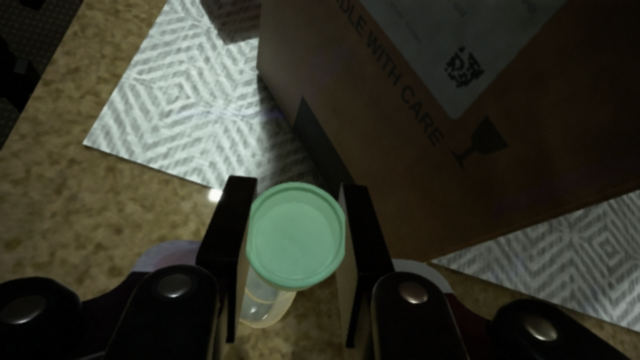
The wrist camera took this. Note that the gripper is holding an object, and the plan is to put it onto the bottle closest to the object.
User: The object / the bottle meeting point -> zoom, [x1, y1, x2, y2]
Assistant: [200, 190, 350, 340]
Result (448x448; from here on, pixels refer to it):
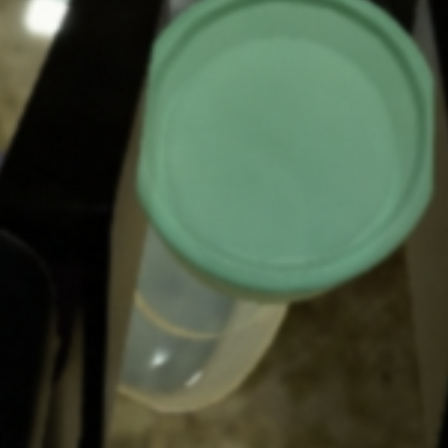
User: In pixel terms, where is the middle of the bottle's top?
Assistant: (214, 244)
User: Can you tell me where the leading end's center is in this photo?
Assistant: (274, 169)
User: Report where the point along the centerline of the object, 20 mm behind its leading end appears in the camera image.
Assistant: (287, 126)
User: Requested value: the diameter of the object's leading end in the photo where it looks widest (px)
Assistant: 259 px
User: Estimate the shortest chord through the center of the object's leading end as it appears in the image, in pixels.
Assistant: 256 px
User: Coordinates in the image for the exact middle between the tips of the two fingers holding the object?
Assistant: (285, 74)
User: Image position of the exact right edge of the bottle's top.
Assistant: (299, 246)
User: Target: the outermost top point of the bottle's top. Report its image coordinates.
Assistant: (218, 157)
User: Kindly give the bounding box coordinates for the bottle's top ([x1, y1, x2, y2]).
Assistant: [127, 158, 298, 335]
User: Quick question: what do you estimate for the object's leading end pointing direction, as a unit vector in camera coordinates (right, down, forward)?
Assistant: [-0.12, 0.34, 0.93]
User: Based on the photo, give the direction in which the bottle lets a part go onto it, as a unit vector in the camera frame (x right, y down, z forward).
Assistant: [-0.23, 0.35, 0.91]
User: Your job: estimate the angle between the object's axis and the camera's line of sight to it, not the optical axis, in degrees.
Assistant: 10°
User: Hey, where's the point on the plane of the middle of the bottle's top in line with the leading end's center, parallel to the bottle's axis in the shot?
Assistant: (243, 202)
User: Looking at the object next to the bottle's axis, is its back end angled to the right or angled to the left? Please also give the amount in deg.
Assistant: Left, 6°
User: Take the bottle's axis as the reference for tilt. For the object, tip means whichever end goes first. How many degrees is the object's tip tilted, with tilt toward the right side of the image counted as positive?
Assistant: 6°
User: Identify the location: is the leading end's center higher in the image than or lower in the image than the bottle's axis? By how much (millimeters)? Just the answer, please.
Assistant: Higher, 5 mm
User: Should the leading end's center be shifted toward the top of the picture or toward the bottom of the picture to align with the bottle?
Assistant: Down
